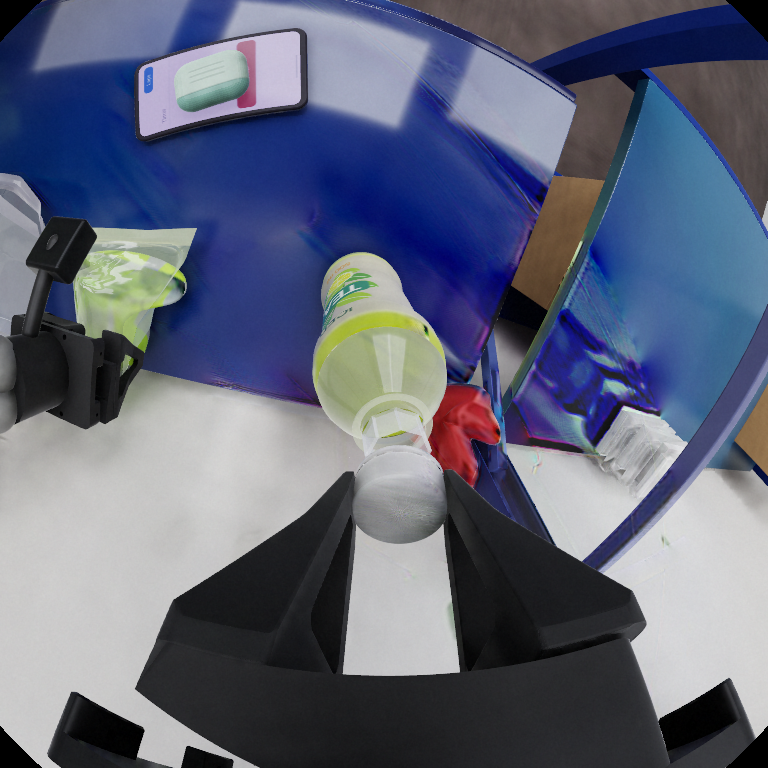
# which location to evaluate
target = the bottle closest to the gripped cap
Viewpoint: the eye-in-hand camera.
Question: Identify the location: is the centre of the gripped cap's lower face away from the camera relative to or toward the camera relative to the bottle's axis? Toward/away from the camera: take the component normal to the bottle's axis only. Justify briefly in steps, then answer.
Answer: Leading end at [399, 482], bottle at [399, 453]
Gap along the axis ≈ 11.0 mm
Pushed straight on, it lands at [394, 460]
Its miss has a component of 5.7 px away from the camera
Scale that way ≈ 1.92 px/mm
Offset = 5.7 / 1.92 = 3.0 mm
Final answer: Away
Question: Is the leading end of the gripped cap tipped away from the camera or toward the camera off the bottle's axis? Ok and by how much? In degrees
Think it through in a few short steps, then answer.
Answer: If it were straight, the gripped cap would be seen about 49° from end-on
It's seen about 38° from end-on
Its back end leans 49 - 38 = 11° toward the camera, so its leading end points away from the camera
Final answer: Away, 11 degrees
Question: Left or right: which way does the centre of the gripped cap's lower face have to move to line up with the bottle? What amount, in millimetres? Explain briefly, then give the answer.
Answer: Leading end at [399, 482], bottle at [399, 453]
Gap along the axis ≈ 11.0 mm
Pushed straight on, it lands at [394, 460]
Its miss has a component of 6.3 px left
Scale that way ≈ 2.74 px/mm
Offset = 6.3 / 2.74 = 2.3 mm
Final answer: Right, 2.3 mm
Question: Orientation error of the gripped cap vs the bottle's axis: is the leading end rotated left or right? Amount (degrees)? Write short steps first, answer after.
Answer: Leading end at [399, 482]
10 mm back along its center line: [399, 501]
If it were straight, that would be at [404, 504]
The difference has a component of 4.2 px left
At about 3.09 px/mm, that's 4.2 / 3.09 = 1.4 mm
Its back end leans asin(1.4 / 10) = 8° that way, so its leading end points right
Final answer: Right, 8 degrees
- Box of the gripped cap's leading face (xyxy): [355, 445, 444, 514]
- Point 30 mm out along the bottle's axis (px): [416, 519]
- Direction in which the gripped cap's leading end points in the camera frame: [0.03, -0.38, 0.92]
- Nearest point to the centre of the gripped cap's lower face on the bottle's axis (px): [404, 475]
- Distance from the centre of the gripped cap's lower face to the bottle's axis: 3.8 mm
